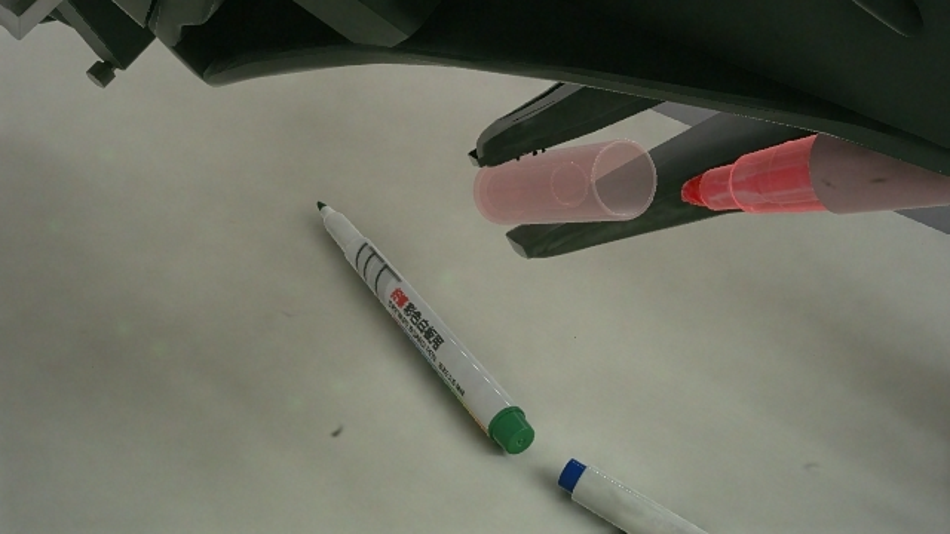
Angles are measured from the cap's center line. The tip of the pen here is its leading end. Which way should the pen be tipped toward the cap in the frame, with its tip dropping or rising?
rising

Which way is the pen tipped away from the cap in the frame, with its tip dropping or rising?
dropping

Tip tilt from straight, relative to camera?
5° toward the camera.

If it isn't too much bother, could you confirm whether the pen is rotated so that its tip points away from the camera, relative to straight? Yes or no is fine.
No

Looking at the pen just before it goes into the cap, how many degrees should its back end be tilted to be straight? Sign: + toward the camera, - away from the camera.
+5°

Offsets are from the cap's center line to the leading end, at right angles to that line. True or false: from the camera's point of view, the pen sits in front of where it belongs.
False

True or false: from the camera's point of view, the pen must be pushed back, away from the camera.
False

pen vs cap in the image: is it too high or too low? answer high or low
low

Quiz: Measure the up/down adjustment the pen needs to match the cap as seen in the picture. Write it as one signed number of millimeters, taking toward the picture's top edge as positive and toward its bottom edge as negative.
+2.7 mm
